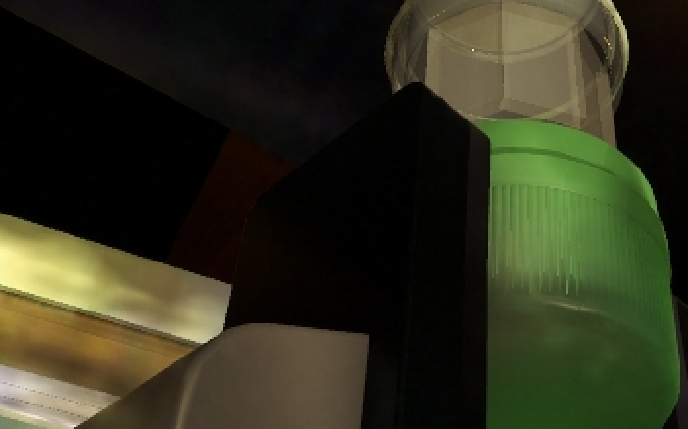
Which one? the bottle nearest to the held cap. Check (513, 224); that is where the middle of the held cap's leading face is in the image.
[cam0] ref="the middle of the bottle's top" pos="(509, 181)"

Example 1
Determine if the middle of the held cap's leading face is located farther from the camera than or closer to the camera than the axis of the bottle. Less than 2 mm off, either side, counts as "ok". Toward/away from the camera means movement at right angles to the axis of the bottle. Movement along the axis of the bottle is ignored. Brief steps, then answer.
Leading end at (513, 224), bottle at (509, 181)
Gap along the axis ≈ 8.5 mm
Pushed straight on, it lands at (511, 157)
Its miss has a component of 23.5 px closer to the camera
Scale that way ≈ 7.67 px/mm
Offset = 23.5 / 7.67 = 3.1 mm
Final answer: closer
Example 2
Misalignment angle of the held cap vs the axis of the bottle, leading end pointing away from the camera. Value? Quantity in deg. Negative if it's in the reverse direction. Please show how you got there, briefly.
If it were straight, the held cap would be seen about 47° from end-on
It's seen about 48° from end-on
Its tail end leans 48 - 47 = 1° farther from the camera, so its leading end points closer to the camera
Final answer: -1
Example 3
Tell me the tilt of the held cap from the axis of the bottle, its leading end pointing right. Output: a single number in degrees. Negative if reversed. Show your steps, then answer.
Leading end at (513, 224)
10 mm back along its center line: (514, 315)
If it were straight, that would be at (515, 313)
The difference has a component of 0.8 px left
At about 12.3 px/mm, that's 0.8 / 12.3 = 0.1 mm
Its tail end leans asin(0.1 / 10) = 1° that way, so its leading end points right
Final answer: +1
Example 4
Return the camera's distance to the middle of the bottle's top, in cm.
10.6 cm
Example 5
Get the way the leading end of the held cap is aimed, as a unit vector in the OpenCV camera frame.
[0.02, -0.74, 0.68]
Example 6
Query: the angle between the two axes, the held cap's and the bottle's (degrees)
1
